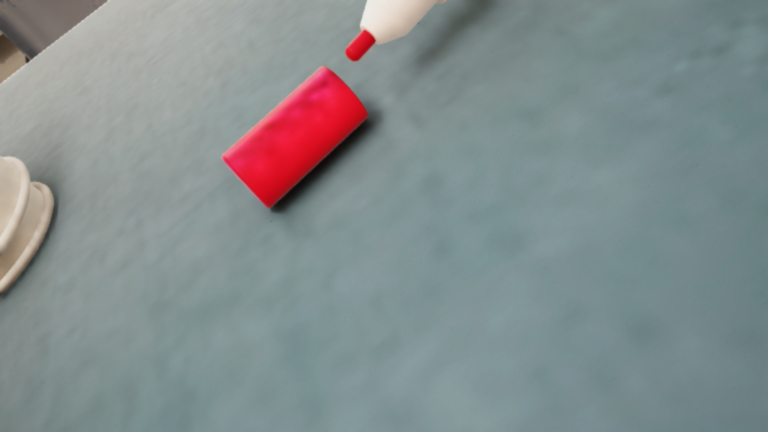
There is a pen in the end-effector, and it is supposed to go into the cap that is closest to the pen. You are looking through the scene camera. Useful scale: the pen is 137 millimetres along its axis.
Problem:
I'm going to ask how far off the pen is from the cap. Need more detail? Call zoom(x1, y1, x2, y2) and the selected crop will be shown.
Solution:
zoom(250, 0, 460, 210)
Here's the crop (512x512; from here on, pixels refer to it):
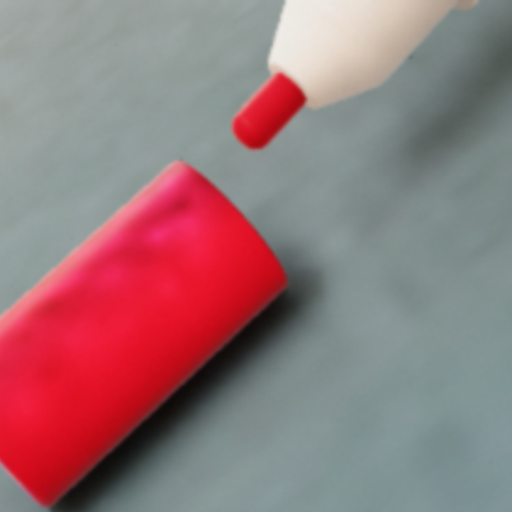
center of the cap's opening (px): (232, 223)
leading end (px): (240, 141)
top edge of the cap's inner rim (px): (182, 167)
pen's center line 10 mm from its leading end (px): (313, 62)
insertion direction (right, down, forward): [-0.72, 0.68, -0.10]
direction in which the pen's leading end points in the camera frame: [-0.66, 0.74, -0.10]
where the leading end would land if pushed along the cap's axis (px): (201, 177)
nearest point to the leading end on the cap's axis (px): (271, 187)
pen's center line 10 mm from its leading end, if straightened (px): (320, 69)
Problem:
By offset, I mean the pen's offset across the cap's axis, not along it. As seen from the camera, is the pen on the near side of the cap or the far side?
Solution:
near
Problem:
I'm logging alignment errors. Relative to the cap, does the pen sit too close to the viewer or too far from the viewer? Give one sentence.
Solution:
It sits too close to the viewer.
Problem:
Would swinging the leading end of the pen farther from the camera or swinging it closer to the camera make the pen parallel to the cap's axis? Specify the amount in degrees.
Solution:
1° farther
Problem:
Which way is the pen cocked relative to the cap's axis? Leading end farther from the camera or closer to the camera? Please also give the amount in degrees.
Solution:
1° closer
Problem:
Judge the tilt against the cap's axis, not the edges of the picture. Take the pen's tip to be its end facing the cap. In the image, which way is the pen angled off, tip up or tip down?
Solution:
Tip down
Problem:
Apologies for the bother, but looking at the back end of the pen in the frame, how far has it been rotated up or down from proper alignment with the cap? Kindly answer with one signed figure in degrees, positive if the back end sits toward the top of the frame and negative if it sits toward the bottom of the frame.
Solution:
+5°
